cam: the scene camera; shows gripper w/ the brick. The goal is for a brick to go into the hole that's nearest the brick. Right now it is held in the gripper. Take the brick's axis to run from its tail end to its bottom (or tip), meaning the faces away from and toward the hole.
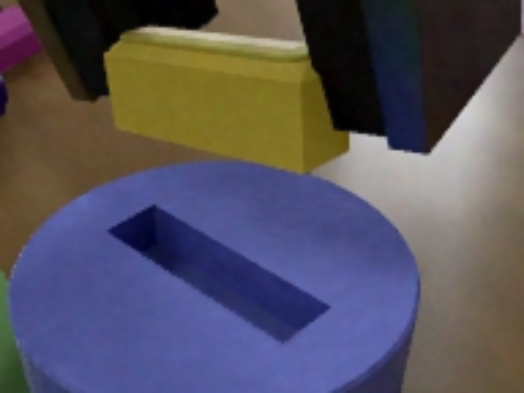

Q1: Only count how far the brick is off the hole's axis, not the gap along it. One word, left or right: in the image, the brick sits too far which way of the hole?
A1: right
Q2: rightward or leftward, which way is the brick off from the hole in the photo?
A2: rightward
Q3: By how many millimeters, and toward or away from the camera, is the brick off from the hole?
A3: 5.0 mm away from the camera.
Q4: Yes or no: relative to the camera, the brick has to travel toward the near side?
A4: Yes
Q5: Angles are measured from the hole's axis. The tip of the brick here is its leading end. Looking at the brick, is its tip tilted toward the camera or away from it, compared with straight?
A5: toward
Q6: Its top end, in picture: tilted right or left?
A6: left
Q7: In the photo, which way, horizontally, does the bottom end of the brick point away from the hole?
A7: Right
